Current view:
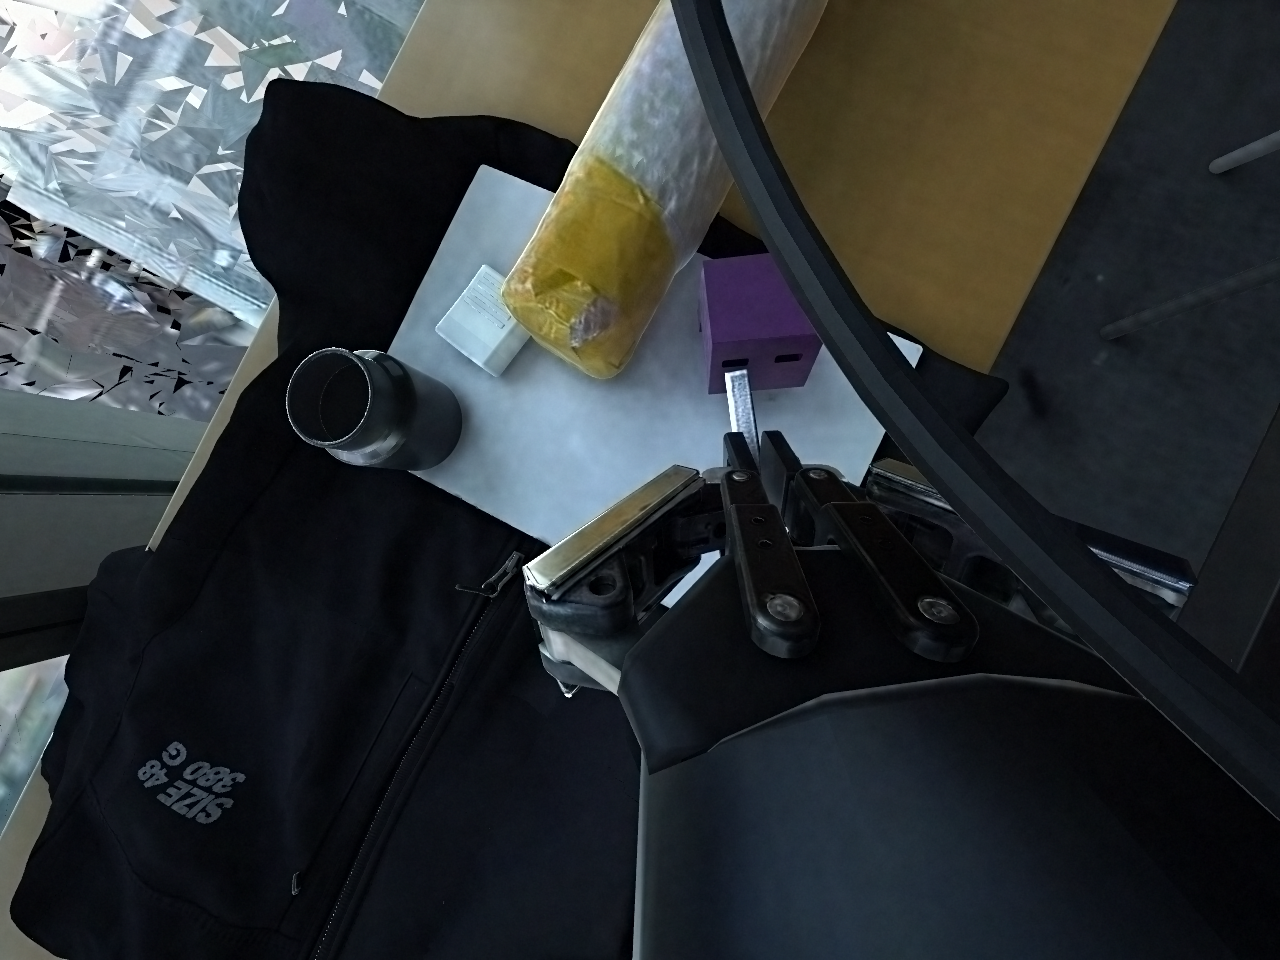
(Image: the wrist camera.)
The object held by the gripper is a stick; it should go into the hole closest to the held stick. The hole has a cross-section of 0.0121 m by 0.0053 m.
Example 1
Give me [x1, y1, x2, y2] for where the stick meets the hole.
[670, 350, 790, 470]
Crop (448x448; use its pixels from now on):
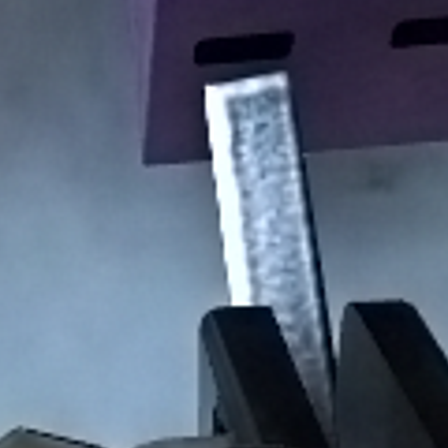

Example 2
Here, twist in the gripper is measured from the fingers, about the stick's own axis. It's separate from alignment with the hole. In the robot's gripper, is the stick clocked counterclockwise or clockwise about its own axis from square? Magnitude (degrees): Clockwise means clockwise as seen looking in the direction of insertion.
Counterclockwise, 12°

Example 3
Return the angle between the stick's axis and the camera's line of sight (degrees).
54°

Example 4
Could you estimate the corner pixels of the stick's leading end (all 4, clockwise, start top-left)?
[201, 81], [290, 63], [292, 82], [205, 100]

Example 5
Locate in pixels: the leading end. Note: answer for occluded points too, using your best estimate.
[247, 82]

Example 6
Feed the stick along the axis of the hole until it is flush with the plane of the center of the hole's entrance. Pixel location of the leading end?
[242, 48]

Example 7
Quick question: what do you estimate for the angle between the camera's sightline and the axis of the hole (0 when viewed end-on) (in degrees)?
54°

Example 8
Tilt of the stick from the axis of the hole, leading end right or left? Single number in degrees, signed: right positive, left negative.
0

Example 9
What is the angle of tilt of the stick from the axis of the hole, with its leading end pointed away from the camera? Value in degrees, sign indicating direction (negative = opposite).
+1

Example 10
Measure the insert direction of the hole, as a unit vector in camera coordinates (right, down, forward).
[-0.03, -0.93, 0.37]

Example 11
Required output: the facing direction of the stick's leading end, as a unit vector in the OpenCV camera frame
[-0.02, -0.92, 0.38]

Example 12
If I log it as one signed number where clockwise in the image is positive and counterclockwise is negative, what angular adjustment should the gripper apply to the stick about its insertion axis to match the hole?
11°

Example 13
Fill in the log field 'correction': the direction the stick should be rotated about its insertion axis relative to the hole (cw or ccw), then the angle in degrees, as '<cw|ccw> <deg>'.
cw 11

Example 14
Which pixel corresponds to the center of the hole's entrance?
[243, 48]

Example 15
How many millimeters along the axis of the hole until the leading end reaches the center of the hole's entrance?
5.1 mm
